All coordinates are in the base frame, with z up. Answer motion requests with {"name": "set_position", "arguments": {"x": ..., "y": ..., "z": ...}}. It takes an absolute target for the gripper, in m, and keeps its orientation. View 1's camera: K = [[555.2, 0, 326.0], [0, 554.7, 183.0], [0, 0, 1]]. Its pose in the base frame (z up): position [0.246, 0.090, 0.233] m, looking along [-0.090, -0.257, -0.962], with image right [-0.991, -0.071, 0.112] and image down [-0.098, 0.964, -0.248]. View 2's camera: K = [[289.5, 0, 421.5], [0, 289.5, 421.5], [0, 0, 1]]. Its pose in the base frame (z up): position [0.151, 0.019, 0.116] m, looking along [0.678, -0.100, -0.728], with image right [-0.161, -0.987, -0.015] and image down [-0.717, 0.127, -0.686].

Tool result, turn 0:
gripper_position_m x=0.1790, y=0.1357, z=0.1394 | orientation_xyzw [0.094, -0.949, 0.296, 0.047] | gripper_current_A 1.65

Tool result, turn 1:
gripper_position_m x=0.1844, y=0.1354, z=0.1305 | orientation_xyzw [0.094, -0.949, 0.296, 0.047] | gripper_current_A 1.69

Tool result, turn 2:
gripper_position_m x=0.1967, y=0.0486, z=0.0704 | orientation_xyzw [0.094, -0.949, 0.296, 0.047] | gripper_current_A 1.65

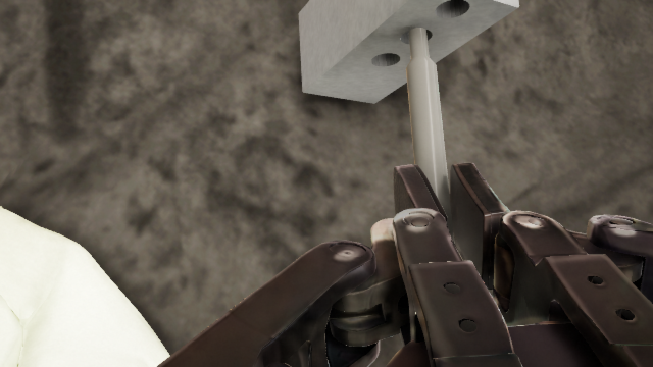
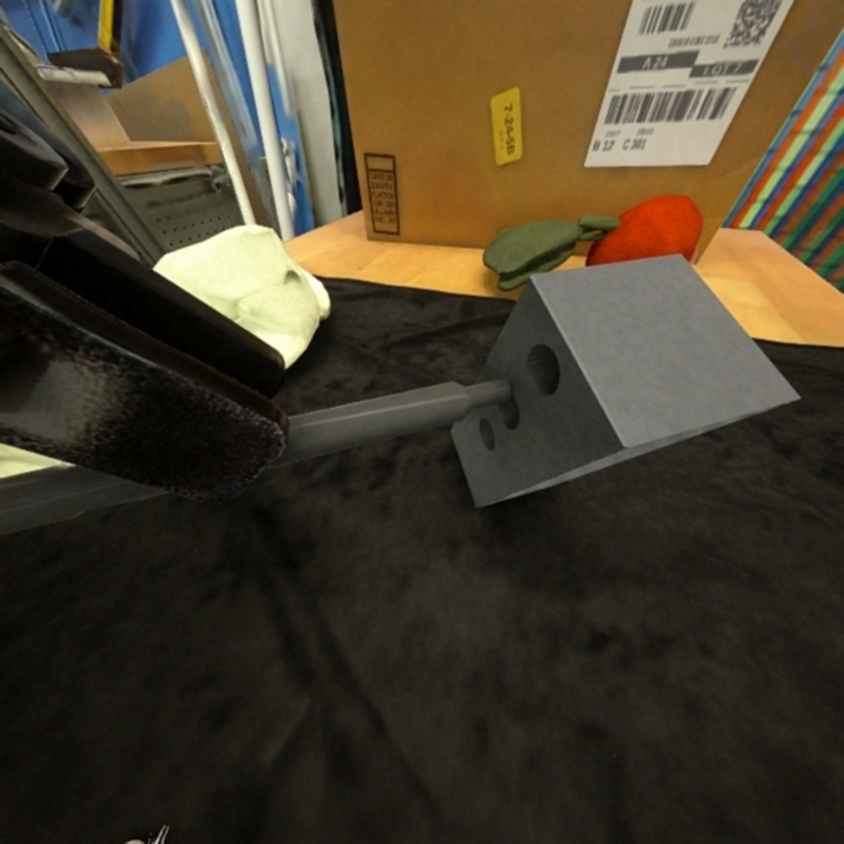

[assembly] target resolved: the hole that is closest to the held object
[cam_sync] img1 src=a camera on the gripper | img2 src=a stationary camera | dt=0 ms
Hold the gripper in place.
{"name": "set_position", "arguments": {"x": 0.1967, "y": 0.0486, "z": 0.0704}}
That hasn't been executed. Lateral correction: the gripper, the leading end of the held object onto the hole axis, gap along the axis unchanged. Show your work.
Now at x=0.1967, y=0.0486, z=0.0704
Move by x=-0.0014, y=-0.0002, z=-0.0061
x: 0.1967 - 0.0014 = 0.1953
y: 0.0486 - 0.0002 = 0.0484
z: 0.0704 - 0.0061 = 0.0643
Answer: {"name": "set_position", "arguments": {"x": 0.1953, "y": 0.0484, "z": 0.0643}}
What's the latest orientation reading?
[0.094, -0.949, 0.296, 0.047]
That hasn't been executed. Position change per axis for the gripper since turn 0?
x=0.0177, y=-0.0871, z=-0.0690
